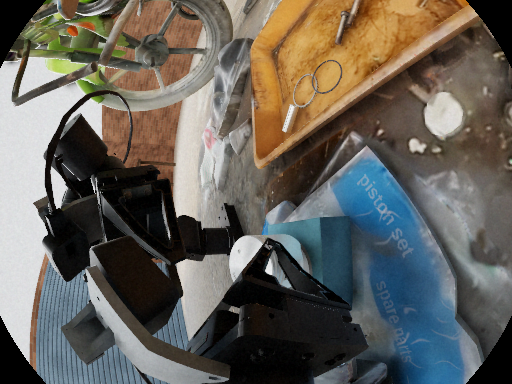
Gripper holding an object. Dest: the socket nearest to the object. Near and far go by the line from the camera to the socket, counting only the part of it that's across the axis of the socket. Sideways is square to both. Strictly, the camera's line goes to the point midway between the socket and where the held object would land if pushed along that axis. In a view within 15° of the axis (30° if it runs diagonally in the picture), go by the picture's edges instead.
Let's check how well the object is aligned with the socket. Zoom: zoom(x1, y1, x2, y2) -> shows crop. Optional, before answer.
zoom(230, 190, 360, 320)
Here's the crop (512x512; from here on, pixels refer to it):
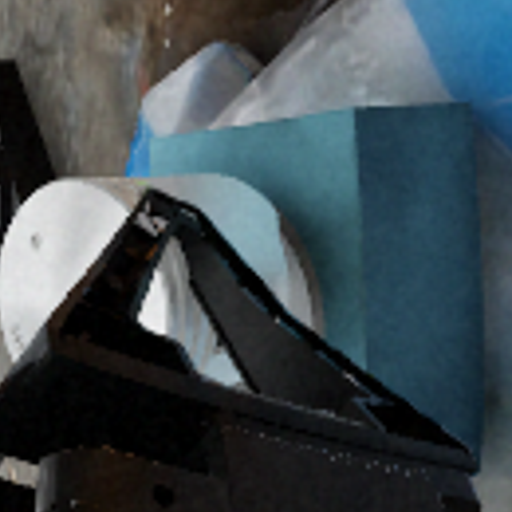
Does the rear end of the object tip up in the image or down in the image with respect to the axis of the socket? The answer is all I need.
Down
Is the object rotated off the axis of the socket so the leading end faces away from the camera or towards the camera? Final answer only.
Away
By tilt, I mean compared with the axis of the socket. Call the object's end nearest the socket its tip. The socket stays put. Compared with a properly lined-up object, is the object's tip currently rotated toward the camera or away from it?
The tip is rotated 16.9° away from the camera.
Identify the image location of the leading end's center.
[209, 280]
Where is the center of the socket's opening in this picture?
[239, 311]
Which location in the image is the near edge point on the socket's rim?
[309, 300]
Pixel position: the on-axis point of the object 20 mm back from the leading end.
[155, 290]
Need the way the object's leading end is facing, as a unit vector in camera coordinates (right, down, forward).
[0.72, 0.14, 0.68]
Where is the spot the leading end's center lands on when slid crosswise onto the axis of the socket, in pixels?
[207, 317]
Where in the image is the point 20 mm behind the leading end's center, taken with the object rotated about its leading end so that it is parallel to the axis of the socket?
[140, 290]
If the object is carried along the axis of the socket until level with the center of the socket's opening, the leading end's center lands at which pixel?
[242, 274]
